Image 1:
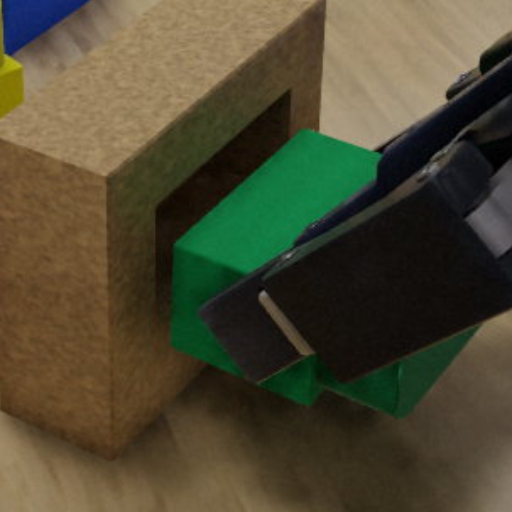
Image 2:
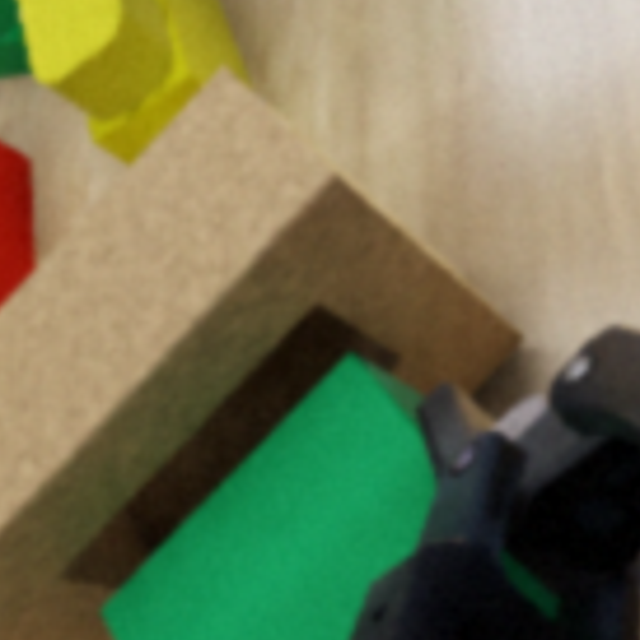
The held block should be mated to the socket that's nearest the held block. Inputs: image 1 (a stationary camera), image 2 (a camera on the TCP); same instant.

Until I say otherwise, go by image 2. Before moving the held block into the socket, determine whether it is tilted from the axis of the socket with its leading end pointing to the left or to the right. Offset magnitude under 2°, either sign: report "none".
none
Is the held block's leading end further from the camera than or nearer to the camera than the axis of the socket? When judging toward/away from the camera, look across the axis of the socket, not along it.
further
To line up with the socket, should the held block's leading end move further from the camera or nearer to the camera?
nearer
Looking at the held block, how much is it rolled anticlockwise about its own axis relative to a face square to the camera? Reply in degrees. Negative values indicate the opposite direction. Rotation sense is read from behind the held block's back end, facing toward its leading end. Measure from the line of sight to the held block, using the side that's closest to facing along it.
+19
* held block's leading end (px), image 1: [239, 234]
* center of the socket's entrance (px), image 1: [225, 198]
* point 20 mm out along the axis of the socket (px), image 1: [296, 224]
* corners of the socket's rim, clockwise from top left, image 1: [155, 206], [291, 86], [286, 192], [155, 318]
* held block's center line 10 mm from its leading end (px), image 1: [274, 247]
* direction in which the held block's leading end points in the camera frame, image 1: [-0.80, -0.30, 0.52]
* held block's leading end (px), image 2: [270, 497]
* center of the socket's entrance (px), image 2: [239, 462]
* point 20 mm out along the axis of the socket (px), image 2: [297, 546]
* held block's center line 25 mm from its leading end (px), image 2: [347, 606]
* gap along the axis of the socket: 5.2 mm
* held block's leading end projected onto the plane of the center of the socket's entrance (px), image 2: [256, 477]
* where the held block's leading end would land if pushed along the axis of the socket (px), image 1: [221, 227]
